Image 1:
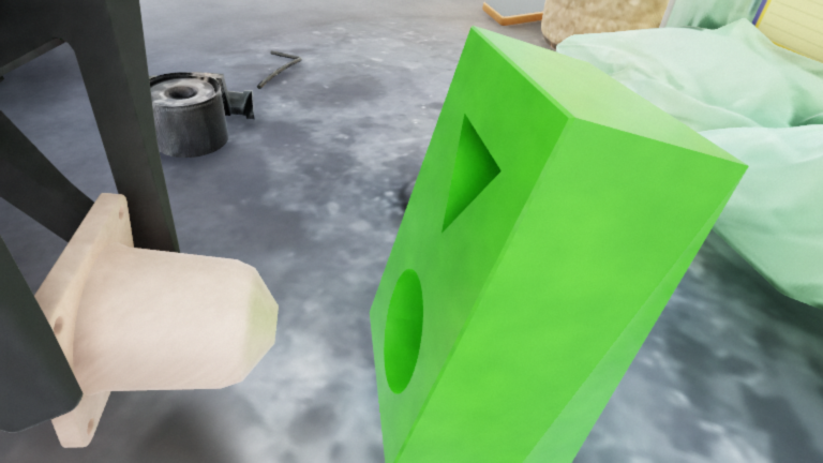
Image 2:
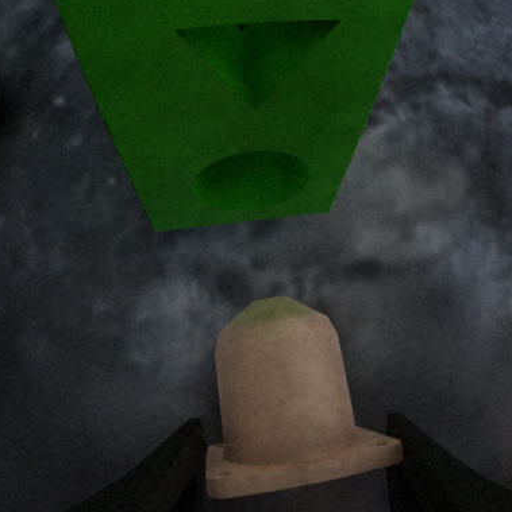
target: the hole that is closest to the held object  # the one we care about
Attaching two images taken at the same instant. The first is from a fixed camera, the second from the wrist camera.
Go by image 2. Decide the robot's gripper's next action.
Tilt the held object's rear end 5° toward the camera, pivoting on its leading end. Move the held object 2.8 mm toward the camera. Then slide it straight in.
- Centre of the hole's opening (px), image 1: (401, 329)
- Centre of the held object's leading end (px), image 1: (276, 324)
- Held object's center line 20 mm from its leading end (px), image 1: (189, 320)
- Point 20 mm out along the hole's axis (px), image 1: (326, 320)
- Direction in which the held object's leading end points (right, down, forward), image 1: [0.96, 0.10, 0.25]
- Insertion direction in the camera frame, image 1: [0.94, 0.17, 0.29]
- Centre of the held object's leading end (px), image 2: (269, 300)
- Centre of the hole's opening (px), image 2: (251, 184)
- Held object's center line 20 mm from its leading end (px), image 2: (281, 379)
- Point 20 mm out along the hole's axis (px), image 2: (262, 252)
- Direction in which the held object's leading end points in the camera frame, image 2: [-0.14, -0.95, 0.27]
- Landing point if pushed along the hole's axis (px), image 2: (253, 188)
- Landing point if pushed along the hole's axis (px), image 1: (398, 337)
